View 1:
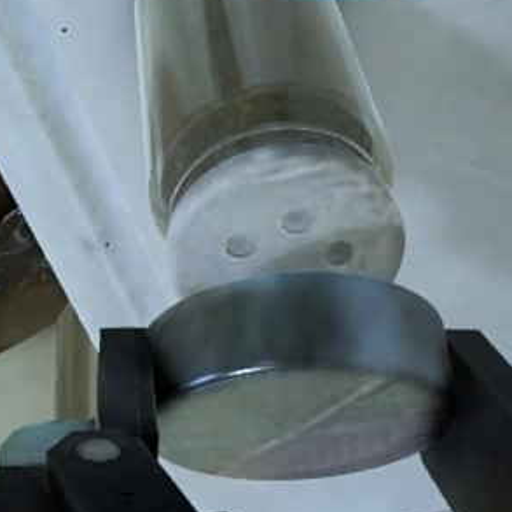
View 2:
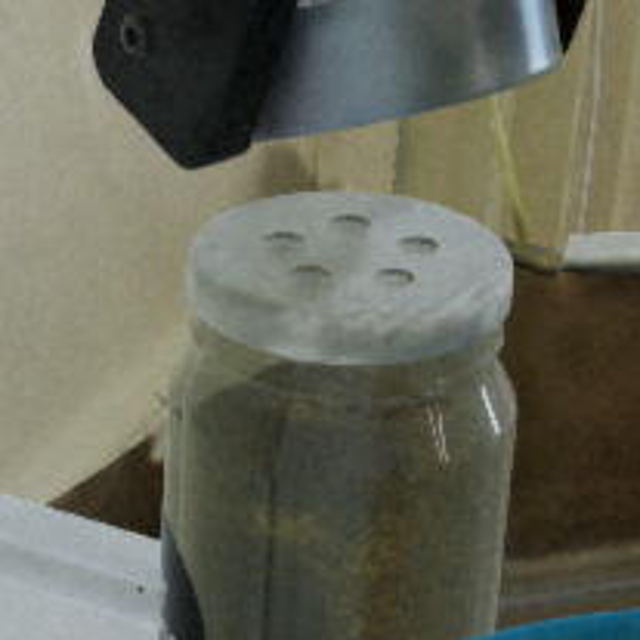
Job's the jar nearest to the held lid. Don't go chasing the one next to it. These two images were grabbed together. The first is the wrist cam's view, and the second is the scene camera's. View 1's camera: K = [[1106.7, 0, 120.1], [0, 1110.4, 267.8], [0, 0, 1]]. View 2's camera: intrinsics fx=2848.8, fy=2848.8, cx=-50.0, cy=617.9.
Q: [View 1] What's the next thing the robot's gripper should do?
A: Tilt the held lid's tail end 6° right and 20° toward the camera, pivoting on its leading end. Move the held lid 2 mm right. Then slide it straight on.
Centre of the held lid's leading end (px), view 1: [288, 342]
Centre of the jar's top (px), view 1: [286, 261]
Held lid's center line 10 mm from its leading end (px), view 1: [294, 405]
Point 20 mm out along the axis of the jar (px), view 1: [305, 348]
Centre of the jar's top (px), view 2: [350, 251]
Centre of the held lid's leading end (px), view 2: [370, 103]
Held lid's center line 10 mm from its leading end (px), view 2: [355, 17]
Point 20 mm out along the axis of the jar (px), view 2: [361, 93]
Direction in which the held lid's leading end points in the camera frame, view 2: [0.21, 0.95, 0.25]
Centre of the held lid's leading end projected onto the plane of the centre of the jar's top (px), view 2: [360, 245]
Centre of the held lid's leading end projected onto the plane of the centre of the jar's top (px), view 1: [272, 264]
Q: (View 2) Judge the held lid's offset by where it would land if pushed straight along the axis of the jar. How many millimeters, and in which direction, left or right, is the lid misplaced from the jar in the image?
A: 1 mm, right
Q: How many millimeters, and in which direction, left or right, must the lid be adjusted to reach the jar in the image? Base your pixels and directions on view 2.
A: 1 mm, left
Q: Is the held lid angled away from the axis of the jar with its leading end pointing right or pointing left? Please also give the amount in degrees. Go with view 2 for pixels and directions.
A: 14° right
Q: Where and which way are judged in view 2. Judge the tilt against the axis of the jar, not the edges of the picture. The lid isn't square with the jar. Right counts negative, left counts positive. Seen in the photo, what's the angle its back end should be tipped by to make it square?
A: -14°
